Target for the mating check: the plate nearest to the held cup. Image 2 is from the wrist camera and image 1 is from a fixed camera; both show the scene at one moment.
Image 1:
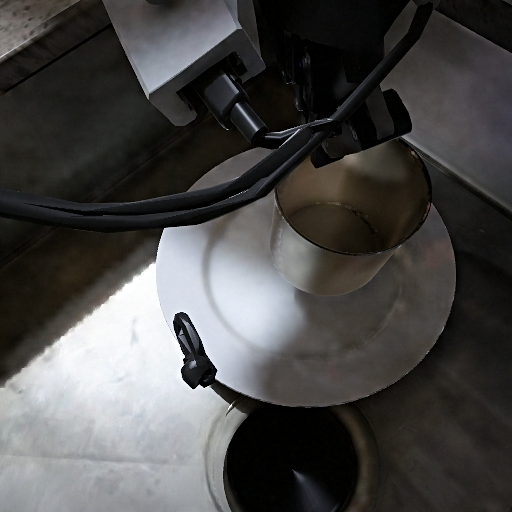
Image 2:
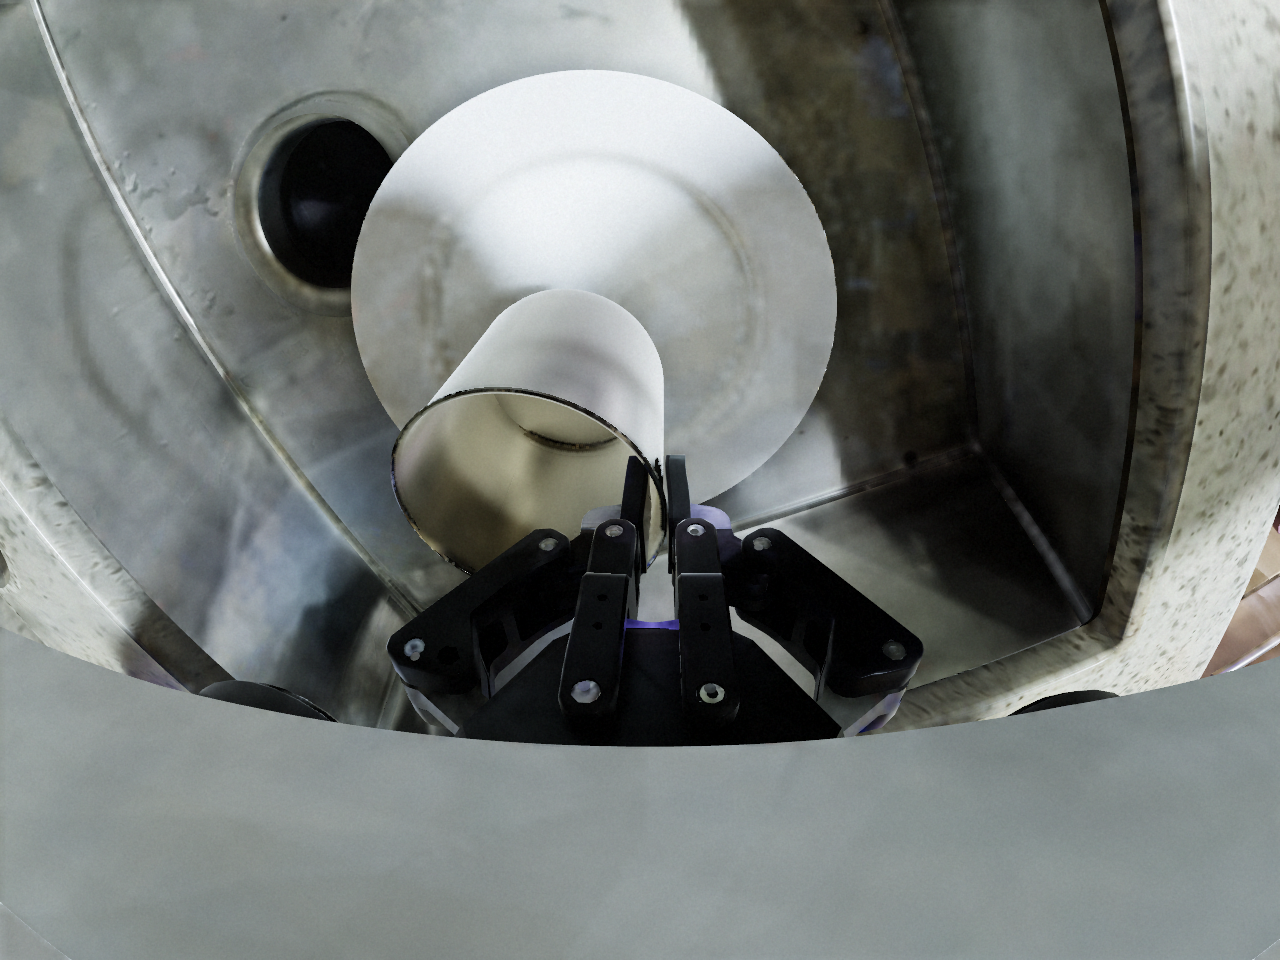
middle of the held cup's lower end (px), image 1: [325, 248]
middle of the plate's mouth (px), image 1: [306, 258]
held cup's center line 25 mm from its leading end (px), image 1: [331, 230]
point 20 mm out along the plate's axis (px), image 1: [307, 245]
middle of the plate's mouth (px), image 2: [581, 333]
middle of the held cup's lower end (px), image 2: [572, 372]
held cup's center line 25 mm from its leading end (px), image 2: [563, 406]
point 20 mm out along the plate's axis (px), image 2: [577, 351]
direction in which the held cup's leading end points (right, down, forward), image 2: [0.05, -0.68, 0.73]
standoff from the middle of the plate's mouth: 12.6 mm
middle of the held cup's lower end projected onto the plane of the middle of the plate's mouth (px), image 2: [575, 360]
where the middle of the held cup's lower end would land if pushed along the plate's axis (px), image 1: [324, 256]
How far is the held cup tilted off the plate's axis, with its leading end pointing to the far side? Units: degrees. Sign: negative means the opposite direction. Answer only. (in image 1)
-1
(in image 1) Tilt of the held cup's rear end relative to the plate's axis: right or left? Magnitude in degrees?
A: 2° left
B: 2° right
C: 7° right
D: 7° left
C
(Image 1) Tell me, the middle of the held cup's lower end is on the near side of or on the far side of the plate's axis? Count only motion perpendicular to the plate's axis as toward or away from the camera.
far side
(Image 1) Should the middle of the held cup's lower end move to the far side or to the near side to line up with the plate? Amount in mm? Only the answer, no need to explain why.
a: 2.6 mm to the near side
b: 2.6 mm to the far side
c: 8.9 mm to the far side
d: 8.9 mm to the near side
a
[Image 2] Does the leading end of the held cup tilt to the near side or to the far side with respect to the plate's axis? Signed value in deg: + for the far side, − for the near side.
-7
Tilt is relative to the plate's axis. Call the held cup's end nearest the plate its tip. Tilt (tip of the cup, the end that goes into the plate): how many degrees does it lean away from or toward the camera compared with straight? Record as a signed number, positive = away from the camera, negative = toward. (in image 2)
-7°
